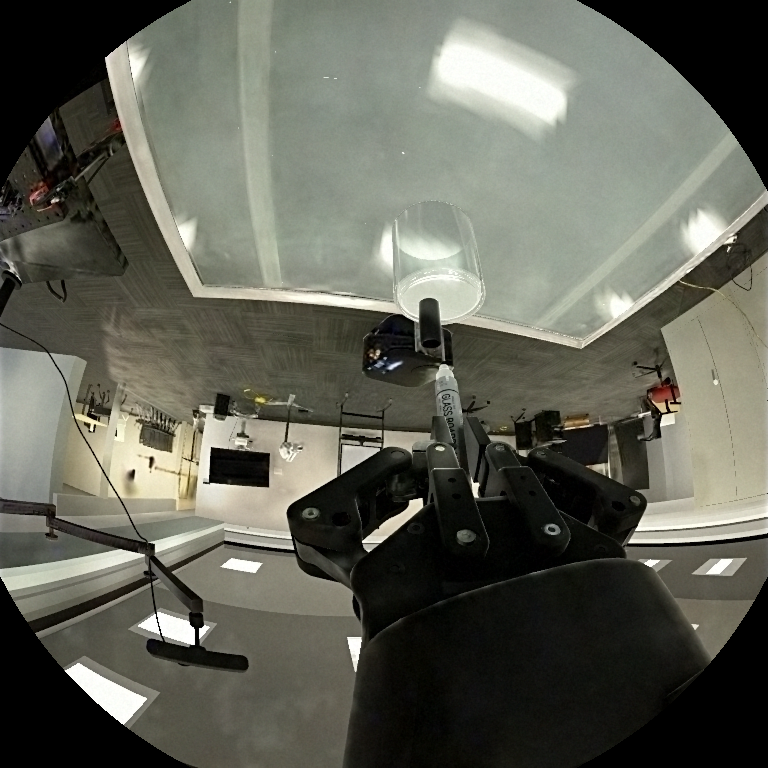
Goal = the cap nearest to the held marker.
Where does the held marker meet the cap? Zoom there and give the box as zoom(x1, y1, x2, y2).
zoom(370, 300, 470, 400)
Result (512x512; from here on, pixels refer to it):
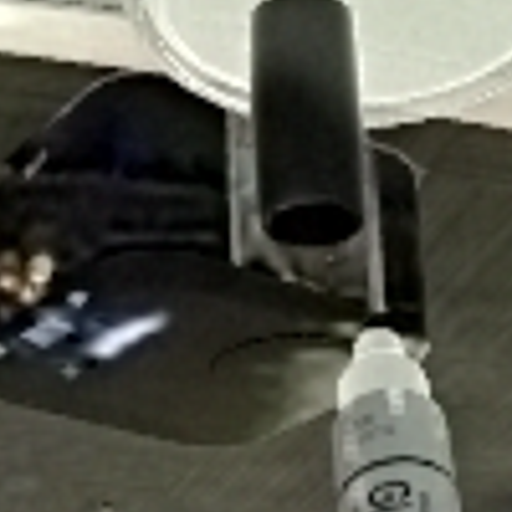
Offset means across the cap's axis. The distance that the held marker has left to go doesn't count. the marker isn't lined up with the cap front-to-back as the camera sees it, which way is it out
back, away from the camera
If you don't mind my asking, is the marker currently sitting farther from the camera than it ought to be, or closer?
farther
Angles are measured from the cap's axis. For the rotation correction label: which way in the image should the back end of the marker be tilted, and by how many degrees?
Left, 3°
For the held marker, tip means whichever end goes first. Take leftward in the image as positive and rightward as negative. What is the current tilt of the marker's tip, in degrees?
3°
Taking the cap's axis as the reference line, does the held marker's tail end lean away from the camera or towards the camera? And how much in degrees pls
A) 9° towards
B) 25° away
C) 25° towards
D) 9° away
C
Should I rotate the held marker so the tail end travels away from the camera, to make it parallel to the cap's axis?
Yes
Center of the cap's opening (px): (313, 224)
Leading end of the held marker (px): (373, 316)
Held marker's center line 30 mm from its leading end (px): (393, 461)
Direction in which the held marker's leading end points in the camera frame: [0.06, -0.69, 0.72]
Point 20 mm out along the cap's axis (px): (319, 347)
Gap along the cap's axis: 13.9 mm
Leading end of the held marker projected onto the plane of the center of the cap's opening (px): (367, 233)
